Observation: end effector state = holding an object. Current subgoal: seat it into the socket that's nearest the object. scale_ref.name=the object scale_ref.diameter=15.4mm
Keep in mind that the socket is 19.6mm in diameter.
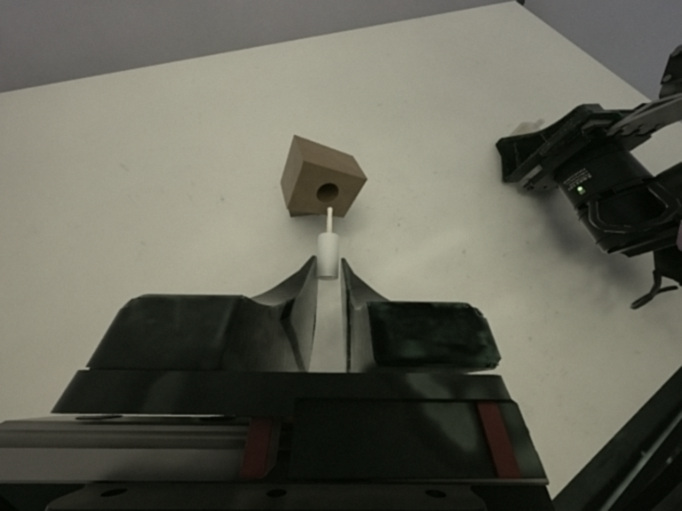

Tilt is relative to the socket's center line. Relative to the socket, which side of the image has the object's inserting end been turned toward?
Right
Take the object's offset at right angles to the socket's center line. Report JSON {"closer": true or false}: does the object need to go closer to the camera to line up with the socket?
{"closer": false}
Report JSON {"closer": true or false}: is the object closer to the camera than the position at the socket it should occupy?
{"closer": true}
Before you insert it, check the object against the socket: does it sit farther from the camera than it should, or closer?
Closer
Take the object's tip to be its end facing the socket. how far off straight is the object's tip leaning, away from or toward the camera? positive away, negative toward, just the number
-11°
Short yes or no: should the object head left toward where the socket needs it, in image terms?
No
